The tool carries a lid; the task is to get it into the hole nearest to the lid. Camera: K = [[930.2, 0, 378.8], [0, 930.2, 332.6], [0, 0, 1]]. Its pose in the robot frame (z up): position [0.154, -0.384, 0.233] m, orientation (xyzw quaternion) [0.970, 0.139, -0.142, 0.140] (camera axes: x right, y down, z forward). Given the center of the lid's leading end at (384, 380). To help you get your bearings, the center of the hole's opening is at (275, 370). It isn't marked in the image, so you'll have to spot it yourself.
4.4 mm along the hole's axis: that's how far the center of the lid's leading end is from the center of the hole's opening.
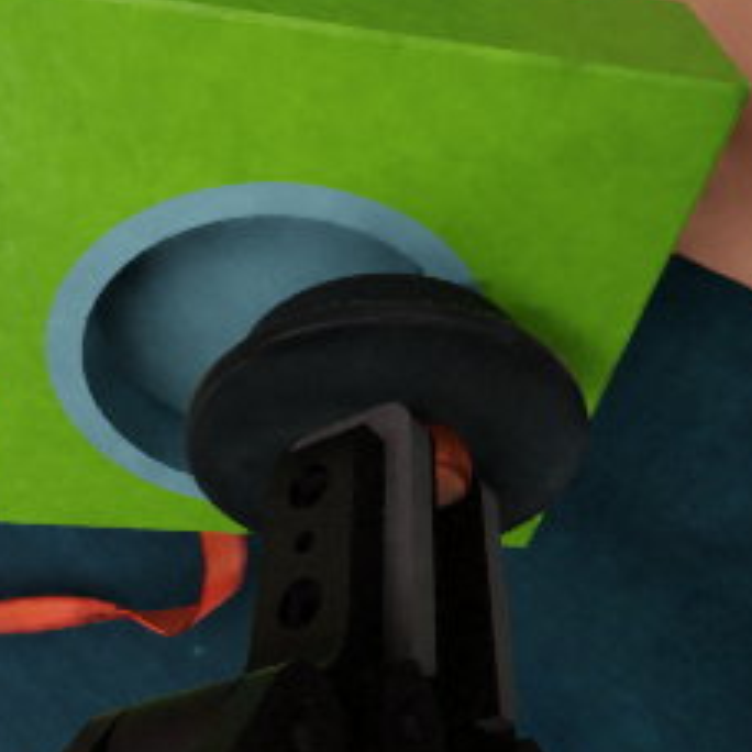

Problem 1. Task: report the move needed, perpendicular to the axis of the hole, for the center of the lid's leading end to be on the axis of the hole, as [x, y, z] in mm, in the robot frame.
[-15.9, -5.2, 6.6]
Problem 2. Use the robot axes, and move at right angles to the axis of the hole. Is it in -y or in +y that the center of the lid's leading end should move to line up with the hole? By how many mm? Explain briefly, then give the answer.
Move right ≈ -17.9 mm, along [0.89, 0.27, -0.38]
Move away from the camera ≈ 0.5 mm, along [0.08, -0.89, -0.45]
y: -17.9 × 0.27 + 0.5 × -0.89 = -5.3 mm
So: -y, 5.3 mm
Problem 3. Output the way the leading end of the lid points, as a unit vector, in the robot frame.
[-0.41, 0.45, -0.79]
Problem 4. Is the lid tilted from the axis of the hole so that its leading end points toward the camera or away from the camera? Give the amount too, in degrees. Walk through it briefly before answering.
Leading end at (384, 380)
10 mm back along its center line: (386, 428)
If it were straight, that would be at (389, 425)
The difference has a component of 3.2 px away from the camera
At about 4.28 px/mm, that's 3.2 / 4.28 = 0.7 mm
Its rear end leans asin(0.7 / 10) = 4° that way, so its leading end points toward the camera
So: toward, 4°
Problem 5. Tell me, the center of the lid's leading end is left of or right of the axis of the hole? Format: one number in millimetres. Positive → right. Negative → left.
17.9
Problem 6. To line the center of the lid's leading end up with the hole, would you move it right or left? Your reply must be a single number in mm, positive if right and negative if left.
-17.9
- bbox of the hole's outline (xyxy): [81, 215, 461, 488]
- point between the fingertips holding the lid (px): (392, 505)
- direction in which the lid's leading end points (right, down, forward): [-0.03, -0.72, 0.69]
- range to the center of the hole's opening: 15.7 cm
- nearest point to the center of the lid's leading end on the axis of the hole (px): (275, 388)
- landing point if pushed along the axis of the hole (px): (381, 361)
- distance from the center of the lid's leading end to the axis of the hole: 17.9 mm
